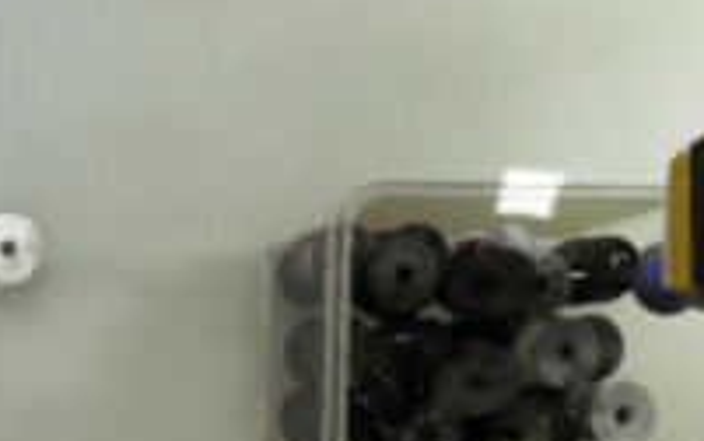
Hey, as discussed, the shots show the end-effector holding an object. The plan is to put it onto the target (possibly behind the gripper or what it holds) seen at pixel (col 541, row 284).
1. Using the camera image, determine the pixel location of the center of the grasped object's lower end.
(667, 277)
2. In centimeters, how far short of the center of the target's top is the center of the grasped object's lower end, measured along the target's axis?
2.97 cm
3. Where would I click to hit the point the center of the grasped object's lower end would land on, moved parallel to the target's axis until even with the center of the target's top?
(551, 296)
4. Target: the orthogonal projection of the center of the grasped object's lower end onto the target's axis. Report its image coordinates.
(656, 263)
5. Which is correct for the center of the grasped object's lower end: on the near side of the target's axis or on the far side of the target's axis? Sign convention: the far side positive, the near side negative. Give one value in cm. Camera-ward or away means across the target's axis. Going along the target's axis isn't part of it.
0.29
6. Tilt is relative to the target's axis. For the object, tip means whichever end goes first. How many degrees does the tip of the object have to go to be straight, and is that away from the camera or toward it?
4°, toward the camera
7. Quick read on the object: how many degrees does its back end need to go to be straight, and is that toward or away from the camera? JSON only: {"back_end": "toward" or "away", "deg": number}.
{"back_end": "away", "deg": 4}
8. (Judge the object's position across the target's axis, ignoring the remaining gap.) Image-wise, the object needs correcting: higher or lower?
Higher
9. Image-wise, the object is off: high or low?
Low
